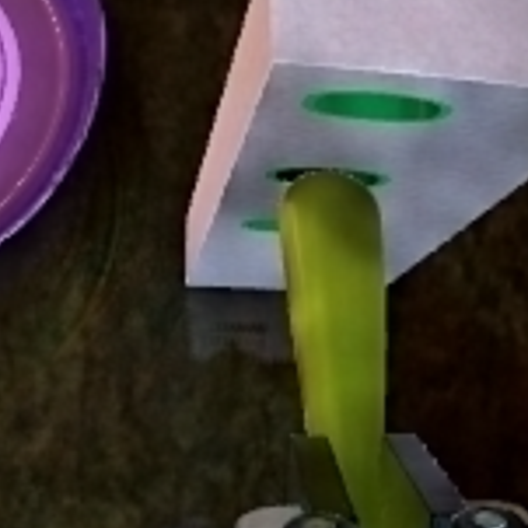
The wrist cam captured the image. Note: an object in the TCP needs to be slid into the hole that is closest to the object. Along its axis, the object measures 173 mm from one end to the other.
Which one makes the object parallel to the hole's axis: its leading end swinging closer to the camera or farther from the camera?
Closer
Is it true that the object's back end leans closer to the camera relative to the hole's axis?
Yes
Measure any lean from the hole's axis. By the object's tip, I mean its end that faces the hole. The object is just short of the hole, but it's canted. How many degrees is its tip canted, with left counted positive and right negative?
+3°
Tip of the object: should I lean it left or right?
Right.
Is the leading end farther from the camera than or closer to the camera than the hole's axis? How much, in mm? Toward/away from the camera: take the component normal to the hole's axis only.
Can't tell exactly from this view: probably between 9 mm closer and 2 mm farther. I'd look again from closer, or from another side.
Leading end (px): (326,172)
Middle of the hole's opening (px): (328,177)
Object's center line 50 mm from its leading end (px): (341,392)
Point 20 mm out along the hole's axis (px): (330,261)
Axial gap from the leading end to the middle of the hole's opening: 1 mm
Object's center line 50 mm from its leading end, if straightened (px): (330,397)
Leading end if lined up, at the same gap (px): (329,182)
